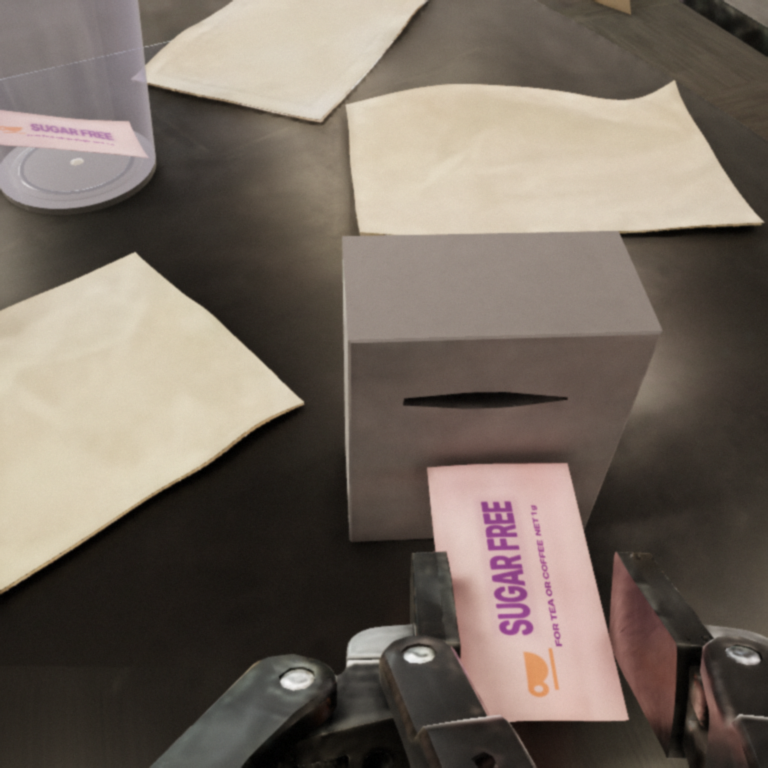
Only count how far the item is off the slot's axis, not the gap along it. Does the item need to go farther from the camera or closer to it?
Closer to the camera, by 22.3 mm.
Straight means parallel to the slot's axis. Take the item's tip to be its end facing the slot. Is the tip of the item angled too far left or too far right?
Too far right
